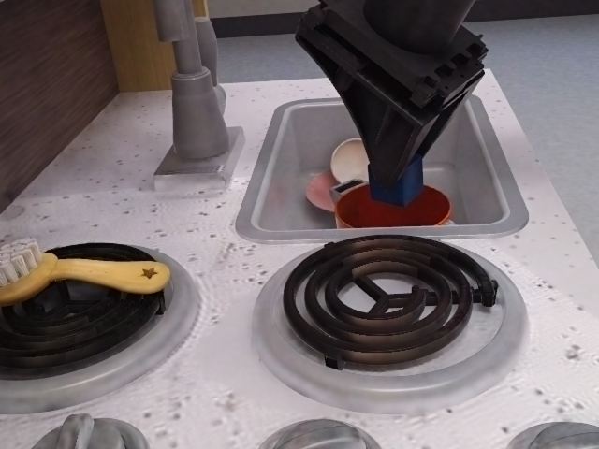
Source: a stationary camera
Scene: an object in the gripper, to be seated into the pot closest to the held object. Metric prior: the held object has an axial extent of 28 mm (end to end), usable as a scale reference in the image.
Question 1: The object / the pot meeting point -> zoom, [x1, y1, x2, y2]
[290, 80, 510, 300]
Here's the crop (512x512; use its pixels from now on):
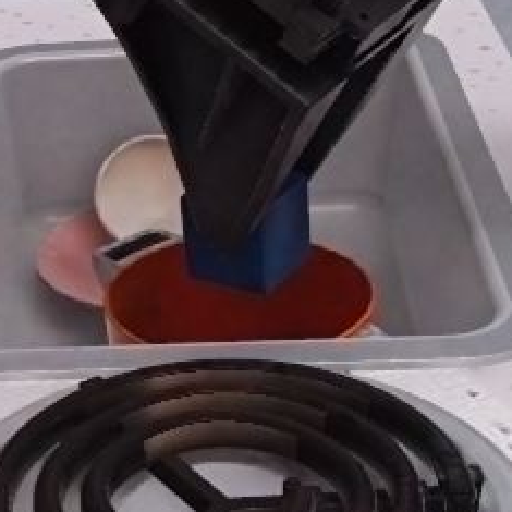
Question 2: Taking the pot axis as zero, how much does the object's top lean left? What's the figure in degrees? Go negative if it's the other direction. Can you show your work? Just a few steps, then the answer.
Lower end at (249, 267)
10 mm back along its center line: (247, 238)
If it were straight, that would be at (248, 238)
The difference has a component of 1.5 px left
At about 3.34 px/mm, that's 1.5 / 3.34 = 0.4 mm
Its top leans asin(0.4 / 10) = 2° that way, so its lower end points right
=> +2
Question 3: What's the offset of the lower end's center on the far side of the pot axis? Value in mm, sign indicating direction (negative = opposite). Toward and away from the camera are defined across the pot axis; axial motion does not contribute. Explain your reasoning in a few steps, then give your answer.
Lower end at (249, 267), pot at (238, 292)
Gap along the axis ≈ 11.0 mm
Pushed straight in, it lands at (249, 299)
Its miss has a component of 7.3 px to the near side
Scale that way ≈ 1.52 px/mm
Offset = 7.3 / 1.52 = 4.8 mm
=> -4.8
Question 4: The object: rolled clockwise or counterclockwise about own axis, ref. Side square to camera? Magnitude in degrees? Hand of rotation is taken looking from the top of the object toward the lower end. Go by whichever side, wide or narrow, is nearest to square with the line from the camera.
Clockwise, 33°
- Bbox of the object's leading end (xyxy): [184, 238, 313, 299]
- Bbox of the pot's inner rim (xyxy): [107, 235, 370, 357]
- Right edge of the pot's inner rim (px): (371, 289)
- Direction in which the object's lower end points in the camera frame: [0.13, 0.85, 0.52]
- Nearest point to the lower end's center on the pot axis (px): (237, 260)
